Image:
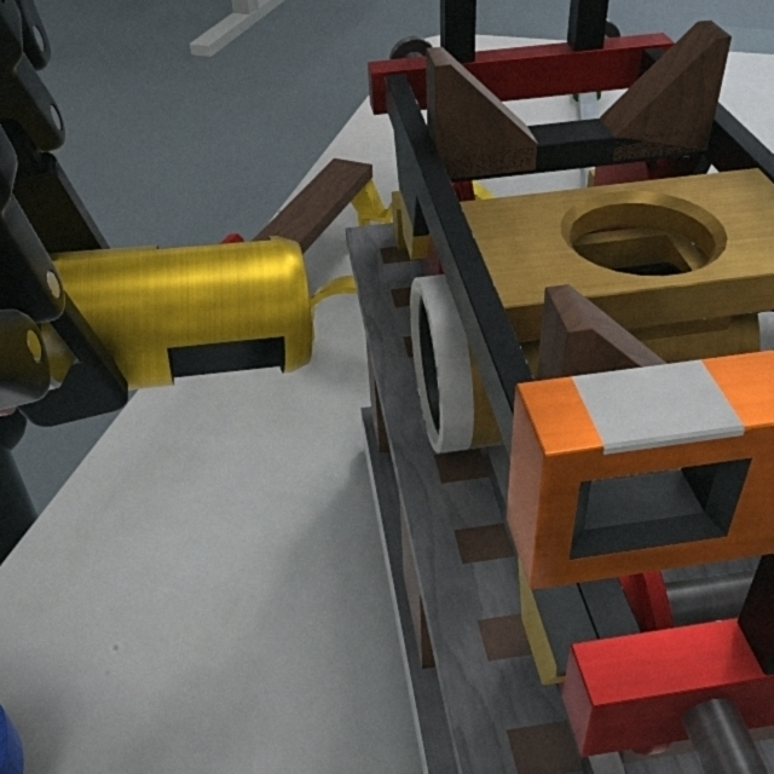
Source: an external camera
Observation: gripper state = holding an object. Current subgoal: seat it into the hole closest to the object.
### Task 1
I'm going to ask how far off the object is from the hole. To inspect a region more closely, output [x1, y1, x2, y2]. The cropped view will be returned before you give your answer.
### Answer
[60, 130, 540, 610]
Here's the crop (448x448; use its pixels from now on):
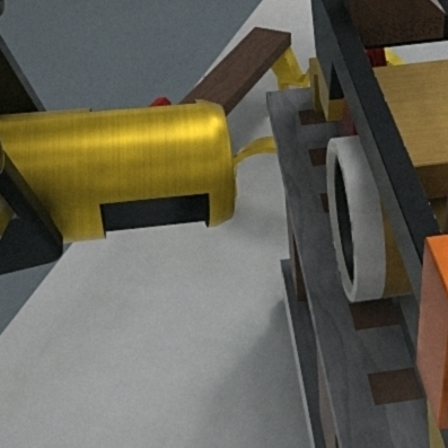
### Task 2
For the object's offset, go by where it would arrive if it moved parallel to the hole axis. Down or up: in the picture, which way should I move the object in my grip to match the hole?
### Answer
down
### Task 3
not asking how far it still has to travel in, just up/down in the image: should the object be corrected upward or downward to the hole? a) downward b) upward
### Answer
a
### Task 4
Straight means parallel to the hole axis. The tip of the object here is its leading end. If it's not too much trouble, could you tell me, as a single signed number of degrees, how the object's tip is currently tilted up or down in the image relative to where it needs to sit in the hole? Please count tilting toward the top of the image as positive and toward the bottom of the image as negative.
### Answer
-2°
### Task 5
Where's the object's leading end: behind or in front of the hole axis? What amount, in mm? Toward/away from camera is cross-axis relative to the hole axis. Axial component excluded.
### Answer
Unclear from this view: somewhere between 1 mm behind and 11 mm behind. A closer look or another angle would help.
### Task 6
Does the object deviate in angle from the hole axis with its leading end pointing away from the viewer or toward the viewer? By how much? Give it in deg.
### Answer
7° away
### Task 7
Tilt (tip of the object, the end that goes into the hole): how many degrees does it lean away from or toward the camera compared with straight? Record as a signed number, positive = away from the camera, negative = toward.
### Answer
7°
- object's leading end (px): [226, 161]
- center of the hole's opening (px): [341, 219]
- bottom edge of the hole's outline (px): [350, 289]
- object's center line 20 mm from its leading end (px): [146, 169]
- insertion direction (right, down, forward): [0.99, -0.14, 0.07]
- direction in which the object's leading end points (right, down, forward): [0.97, -0.11, 0.20]
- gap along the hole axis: 26 mm
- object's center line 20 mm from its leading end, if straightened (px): [146, 172]
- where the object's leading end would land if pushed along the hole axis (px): [329, 148]
